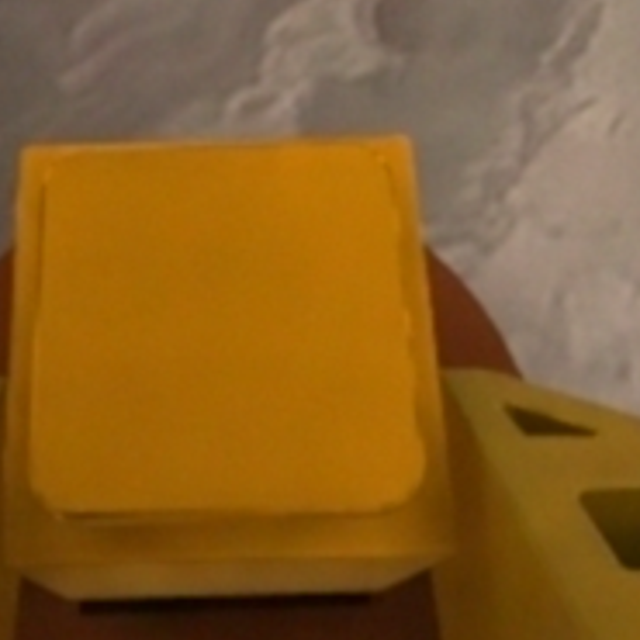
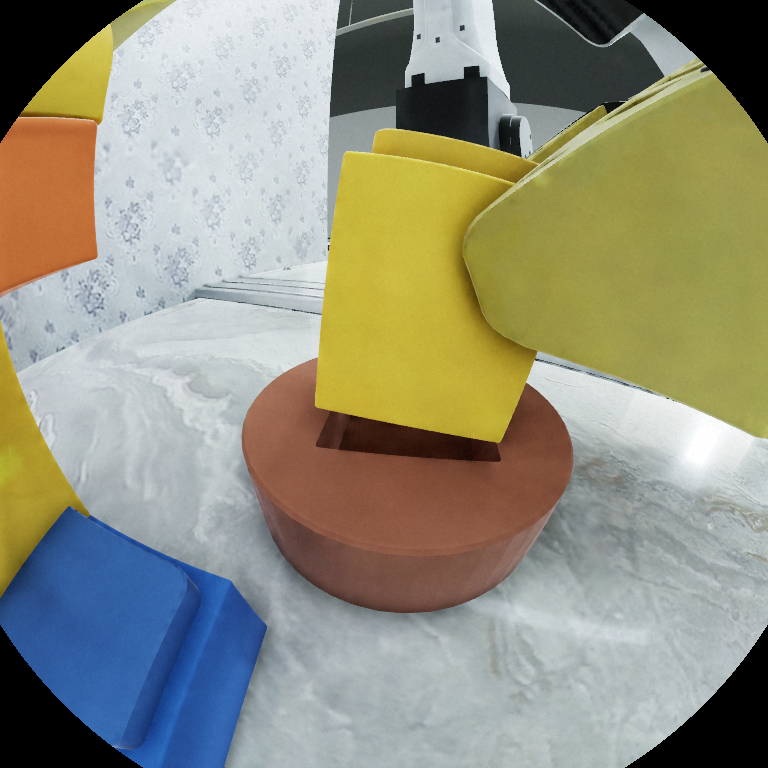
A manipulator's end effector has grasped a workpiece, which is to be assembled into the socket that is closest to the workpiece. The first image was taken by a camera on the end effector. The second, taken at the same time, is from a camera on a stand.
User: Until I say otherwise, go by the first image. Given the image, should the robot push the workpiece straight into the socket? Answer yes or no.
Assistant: No. Swing the workpiece's tail end 7° farther from the camera, pivoting on its lower end. Then slide it straight in.
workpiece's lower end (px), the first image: [220, 429]
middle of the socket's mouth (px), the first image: [219, 447]
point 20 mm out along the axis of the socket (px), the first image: [217, 382]
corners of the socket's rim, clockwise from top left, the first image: [74, 312], [353, 302], [387, 603], [63, 615]
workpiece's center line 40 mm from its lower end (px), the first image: [221, 326]
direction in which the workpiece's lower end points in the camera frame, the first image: [0.01, 0.46, 0.89]
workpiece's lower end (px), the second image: [412, 382]
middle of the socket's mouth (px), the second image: [411, 405]
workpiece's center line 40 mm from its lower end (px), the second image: [456, 178]
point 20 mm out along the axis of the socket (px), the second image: [419, 313]
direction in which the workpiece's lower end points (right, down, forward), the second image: [-0.16, 0.86, 0.48]
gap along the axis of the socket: 6 mm
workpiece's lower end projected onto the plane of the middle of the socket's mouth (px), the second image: [410, 405]
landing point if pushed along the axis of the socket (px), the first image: [220, 445]
